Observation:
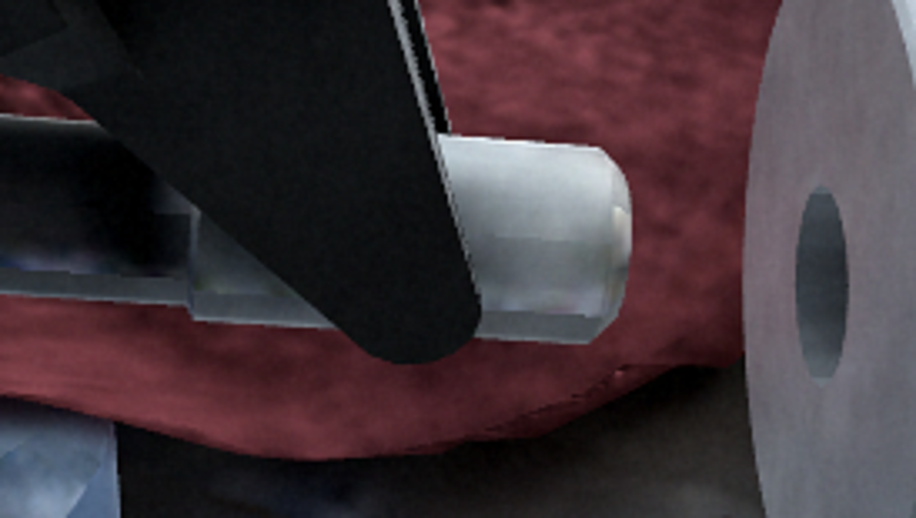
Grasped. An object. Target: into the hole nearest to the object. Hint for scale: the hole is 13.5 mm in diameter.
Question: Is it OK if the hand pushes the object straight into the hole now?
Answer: No. Swing the object's tail end 4° toward the bottom of the picture and 3° away from the viewer, pivoting on its leading end. Move the object 2.5 mm toward the bottom of the picture and 2.3 mm away from the viewer. Then guide it straight in.
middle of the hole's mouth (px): (820, 285)
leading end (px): (614, 247)
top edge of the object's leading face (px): (621, 149)
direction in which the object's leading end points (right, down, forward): [0.98, 0.07, 0.16]
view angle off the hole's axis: 75°
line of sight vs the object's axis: 78°
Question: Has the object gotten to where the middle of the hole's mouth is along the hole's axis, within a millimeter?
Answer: no
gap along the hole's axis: 14.5 mm
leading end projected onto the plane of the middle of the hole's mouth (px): (829, 248)
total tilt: 5°
